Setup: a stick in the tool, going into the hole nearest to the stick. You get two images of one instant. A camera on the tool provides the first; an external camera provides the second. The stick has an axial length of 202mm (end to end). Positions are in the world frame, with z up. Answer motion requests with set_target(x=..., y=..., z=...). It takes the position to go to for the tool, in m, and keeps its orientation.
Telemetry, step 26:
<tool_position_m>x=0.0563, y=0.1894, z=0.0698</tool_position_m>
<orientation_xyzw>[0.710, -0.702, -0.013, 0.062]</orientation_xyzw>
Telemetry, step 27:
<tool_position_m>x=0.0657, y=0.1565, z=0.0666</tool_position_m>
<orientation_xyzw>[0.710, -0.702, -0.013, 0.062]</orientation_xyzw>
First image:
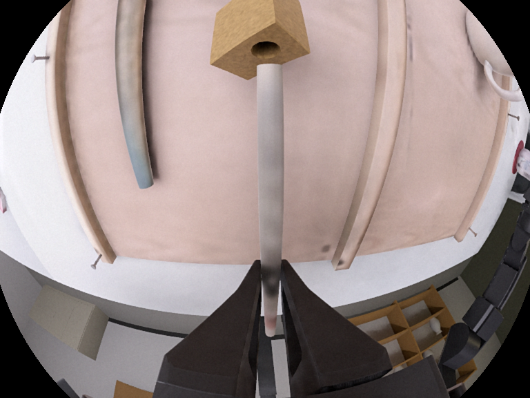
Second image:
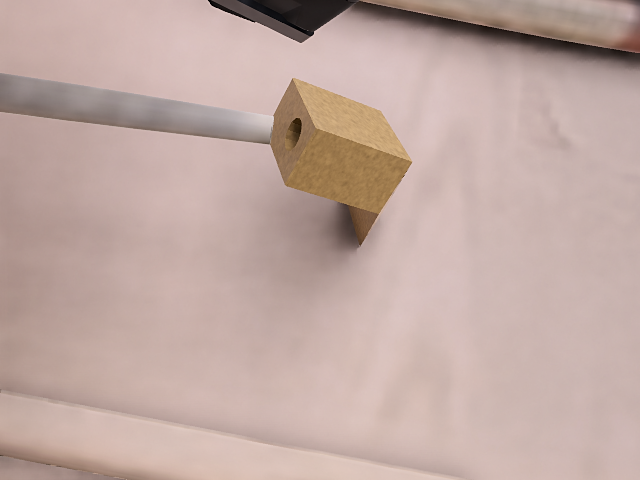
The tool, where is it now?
x=0.0657, y=0.1565, z=0.0666
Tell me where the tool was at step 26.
x=0.0563, y=0.1894, z=0.0698
